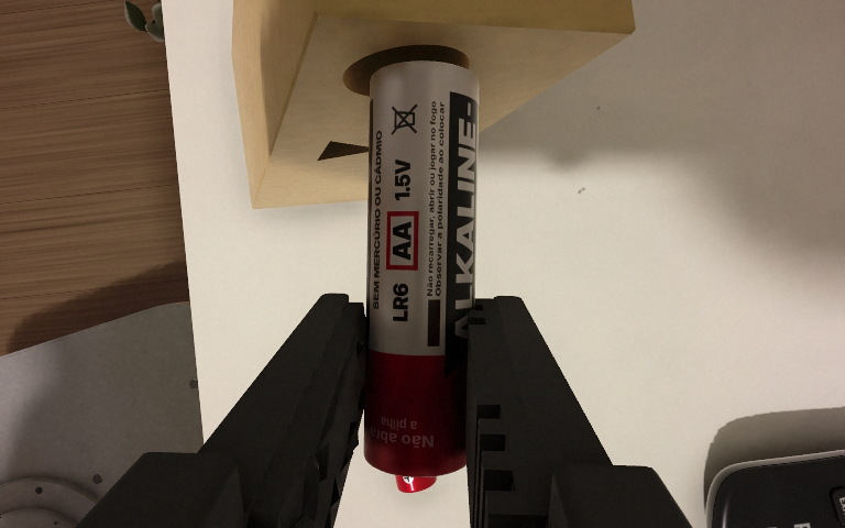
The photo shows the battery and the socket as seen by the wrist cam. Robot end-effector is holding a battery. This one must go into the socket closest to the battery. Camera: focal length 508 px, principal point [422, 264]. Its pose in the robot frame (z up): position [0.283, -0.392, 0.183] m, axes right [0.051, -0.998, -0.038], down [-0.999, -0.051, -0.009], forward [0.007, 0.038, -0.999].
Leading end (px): [424, 78]
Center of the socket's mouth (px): [406, 74]
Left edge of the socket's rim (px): [343, 83]
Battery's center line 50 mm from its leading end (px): [417, 464]
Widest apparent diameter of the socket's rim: 128 px
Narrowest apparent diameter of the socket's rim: 50 px
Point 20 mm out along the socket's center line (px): [425, 214]
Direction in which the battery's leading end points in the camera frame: [0.02, -1.00, -0.01]
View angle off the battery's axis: 70 deg
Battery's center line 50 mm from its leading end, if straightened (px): [478, 464]
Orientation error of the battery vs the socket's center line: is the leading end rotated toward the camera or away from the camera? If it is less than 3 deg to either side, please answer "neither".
neither
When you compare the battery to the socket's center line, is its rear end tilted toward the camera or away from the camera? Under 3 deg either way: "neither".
neither
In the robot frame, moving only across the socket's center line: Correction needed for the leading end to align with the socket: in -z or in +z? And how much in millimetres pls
-z, 6 mm
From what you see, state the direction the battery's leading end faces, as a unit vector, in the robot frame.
[1.00, 0.03, 0.02]
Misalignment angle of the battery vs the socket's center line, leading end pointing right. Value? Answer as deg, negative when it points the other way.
9
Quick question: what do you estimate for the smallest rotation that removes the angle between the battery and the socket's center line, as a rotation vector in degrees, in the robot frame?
[0, 1, 9]
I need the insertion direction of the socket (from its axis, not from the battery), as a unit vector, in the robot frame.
[0.98, 0.19, 0.00]
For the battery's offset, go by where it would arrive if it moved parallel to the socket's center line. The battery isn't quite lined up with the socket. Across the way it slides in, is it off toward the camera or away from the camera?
toward
